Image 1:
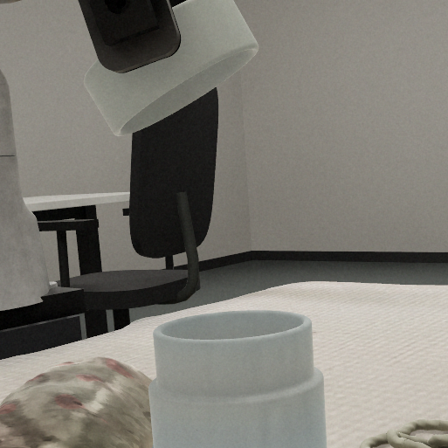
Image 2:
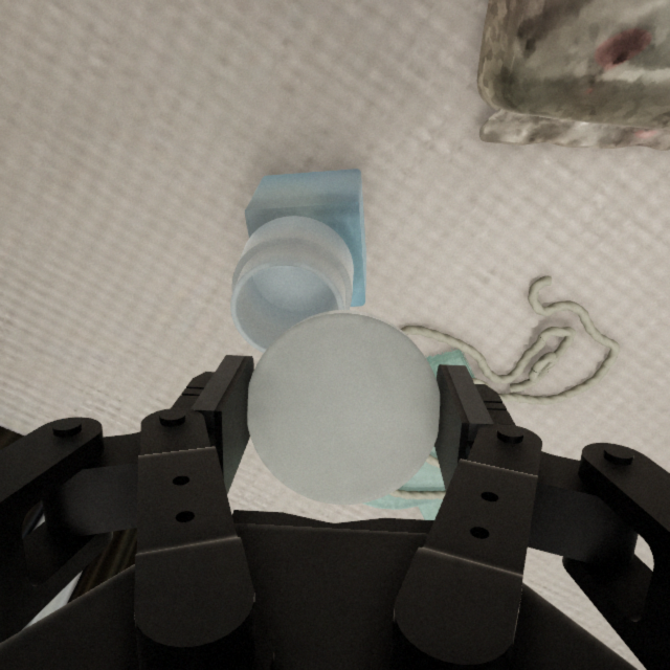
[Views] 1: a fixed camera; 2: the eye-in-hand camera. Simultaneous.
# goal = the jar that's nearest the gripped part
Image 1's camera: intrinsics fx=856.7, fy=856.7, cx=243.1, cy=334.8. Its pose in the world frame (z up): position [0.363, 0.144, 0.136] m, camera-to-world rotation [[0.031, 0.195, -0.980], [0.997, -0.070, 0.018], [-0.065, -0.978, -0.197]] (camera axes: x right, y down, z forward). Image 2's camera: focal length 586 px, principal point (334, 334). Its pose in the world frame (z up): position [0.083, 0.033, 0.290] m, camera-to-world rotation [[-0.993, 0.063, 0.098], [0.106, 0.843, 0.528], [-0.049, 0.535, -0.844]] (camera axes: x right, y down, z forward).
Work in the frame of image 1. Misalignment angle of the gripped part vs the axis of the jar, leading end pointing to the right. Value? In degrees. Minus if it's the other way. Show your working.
Leading end at (187, 93)
10 mm back along its center line: (170, 63)
If it were straight, that would be at (184, 58)
The difference has a component of 15.2 px to the left
At about 3.38 px/mm, that's 15.2 / 3.38 = 4.5 mm
Its back end leans asin(4.5 / 10) = 27° that way, so its leading end points to the right
So: 27
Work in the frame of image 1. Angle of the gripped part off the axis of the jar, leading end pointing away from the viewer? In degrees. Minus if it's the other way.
-3
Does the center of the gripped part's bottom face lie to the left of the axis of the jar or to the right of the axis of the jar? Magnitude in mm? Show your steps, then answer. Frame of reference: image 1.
Leading end at (187, 93), jar at (232, 323)
Gap along the axis ≈ 65.9 mm
Pushed straight on, it lands at (203, 310)
Its miss has a component of 27.1 px to the left
Scale that way ≈ 3.35 px/mm
Offset = 27.1 / 3.35 = 8.1 mm
So: 8.1 mm left
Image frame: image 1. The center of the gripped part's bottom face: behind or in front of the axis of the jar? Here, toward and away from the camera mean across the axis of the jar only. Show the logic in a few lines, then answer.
Image 1: leading end at (187, 93), jar at (232, 323)
Image 2: leading end at (344, 397), jar at (287, 312)
Let g be the gap along the axis, d the offset away from image 1's camera, and s the offset to the right in image 1
s ≈ -8.1 mm
In image 1 it looks 69.5 mm out along the axis: 0.98 g + 0.18 d = 69.5
In image 2 it looks 21.5 mm across the axis (right is positive): 0.94 d + 0.35 s = 21.5
Solving: g = 66.2 mm, d = 25.9 mm
So: behind
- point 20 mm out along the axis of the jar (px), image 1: (227, 253)
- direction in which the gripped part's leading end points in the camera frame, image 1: [0.51, 0.85, 0.14]
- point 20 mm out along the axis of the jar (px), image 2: (280, 340)
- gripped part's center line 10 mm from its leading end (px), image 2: (343, 404)
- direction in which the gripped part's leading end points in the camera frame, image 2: [0.05, -0.09, 0.99]
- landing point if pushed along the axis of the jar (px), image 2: (350, 289)
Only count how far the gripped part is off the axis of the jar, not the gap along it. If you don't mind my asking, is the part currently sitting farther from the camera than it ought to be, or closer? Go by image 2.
closer
